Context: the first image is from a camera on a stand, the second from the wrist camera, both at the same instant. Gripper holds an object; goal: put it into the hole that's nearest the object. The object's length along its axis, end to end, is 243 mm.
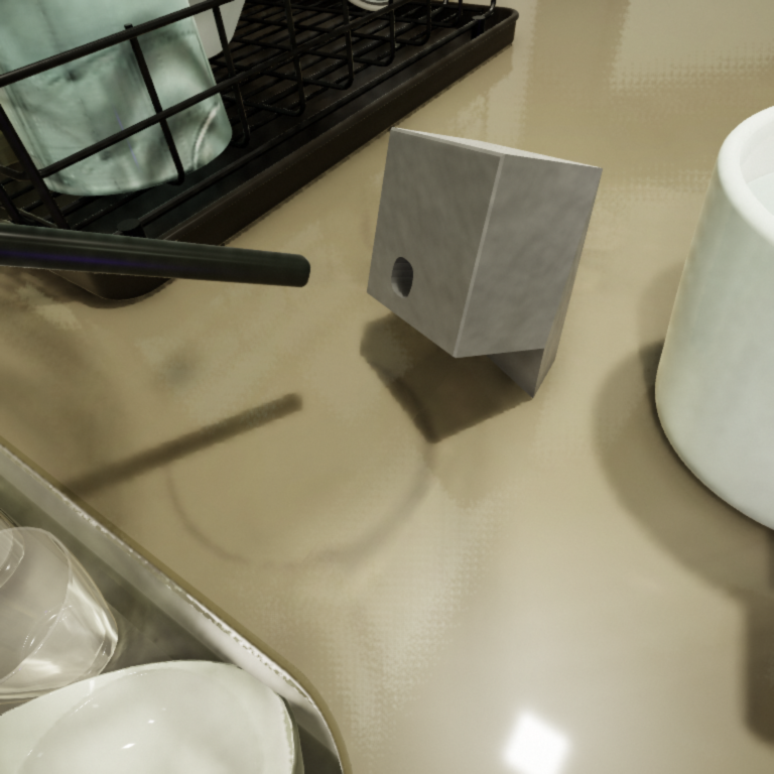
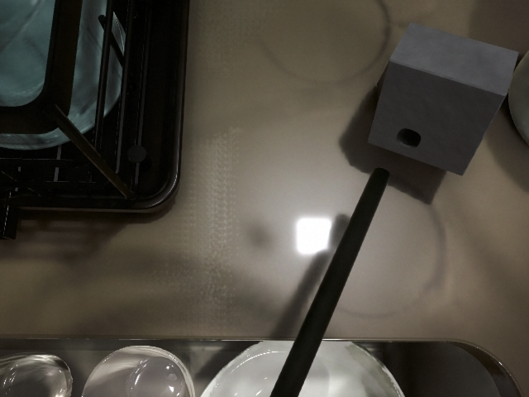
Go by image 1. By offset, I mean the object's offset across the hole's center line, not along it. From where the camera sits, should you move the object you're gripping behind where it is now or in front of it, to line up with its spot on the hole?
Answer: In front
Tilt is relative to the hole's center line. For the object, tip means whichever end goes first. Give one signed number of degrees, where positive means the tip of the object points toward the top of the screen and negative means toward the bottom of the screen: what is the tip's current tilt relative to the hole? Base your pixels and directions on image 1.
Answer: -5
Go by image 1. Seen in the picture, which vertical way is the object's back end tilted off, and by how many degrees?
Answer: Up, 5°
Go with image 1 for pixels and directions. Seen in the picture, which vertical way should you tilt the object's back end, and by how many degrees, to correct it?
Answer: Down, 5°
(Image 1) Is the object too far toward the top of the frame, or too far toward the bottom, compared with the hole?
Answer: Too far toward the top
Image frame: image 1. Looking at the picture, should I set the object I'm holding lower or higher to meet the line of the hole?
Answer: lower
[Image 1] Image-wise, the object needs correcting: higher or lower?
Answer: Lower
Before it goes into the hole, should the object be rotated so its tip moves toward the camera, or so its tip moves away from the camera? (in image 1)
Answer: It should be rotated so its tip moves toward the camera.
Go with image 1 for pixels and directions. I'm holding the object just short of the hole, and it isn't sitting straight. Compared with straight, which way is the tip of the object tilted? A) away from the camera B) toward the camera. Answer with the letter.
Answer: A
